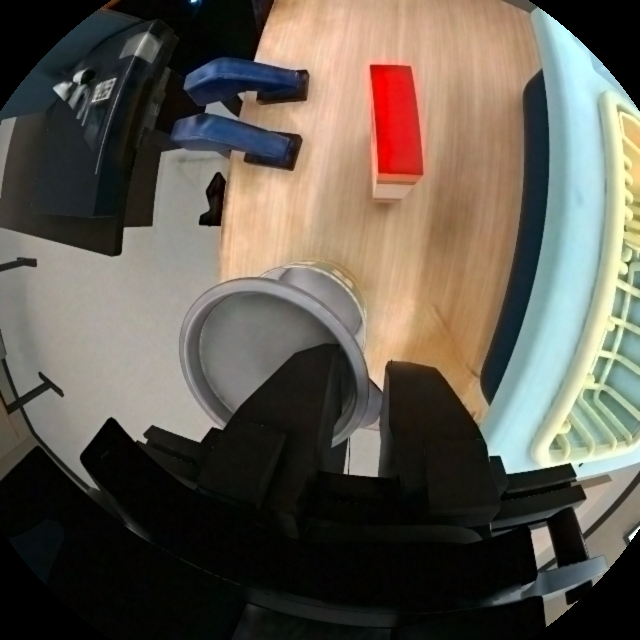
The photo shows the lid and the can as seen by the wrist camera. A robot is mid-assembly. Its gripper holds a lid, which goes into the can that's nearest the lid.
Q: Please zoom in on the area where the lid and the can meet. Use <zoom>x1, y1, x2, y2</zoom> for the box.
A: <zoom>160, 200, 420, 460</zoom>
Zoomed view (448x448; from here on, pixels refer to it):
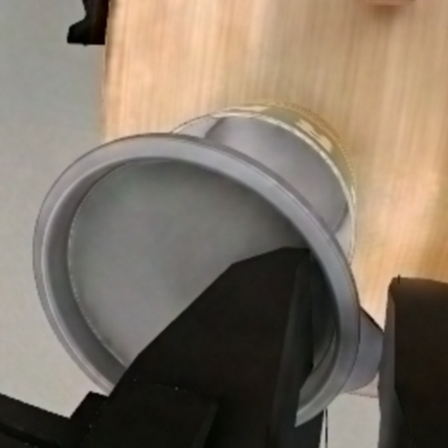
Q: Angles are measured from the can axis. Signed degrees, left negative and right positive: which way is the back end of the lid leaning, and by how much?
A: -2°
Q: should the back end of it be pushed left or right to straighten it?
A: right
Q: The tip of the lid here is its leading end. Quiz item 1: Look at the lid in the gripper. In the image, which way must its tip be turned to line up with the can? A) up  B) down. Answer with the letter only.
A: B
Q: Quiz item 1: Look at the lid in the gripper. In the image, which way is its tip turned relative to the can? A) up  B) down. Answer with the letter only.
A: A
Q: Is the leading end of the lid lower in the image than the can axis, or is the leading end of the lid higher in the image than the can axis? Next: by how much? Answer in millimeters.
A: Higher, 0.1 mm
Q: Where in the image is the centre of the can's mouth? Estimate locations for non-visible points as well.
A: (236, 230)
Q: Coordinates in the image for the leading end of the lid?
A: (191, 293)
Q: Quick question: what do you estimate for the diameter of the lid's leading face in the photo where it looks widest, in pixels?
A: 288 px
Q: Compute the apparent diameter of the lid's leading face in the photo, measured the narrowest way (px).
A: 227 px
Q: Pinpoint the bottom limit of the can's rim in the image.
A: (240, 328)
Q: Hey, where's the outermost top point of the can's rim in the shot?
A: (233, 115)
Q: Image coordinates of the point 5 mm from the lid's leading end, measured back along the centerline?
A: (182, 307)
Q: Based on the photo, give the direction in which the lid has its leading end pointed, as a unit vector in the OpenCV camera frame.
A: [0.21, -0.35, 0.91]
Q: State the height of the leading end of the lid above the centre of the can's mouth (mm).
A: 36.8 mm
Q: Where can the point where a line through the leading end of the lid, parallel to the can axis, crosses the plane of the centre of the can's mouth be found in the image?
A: (237, 230)
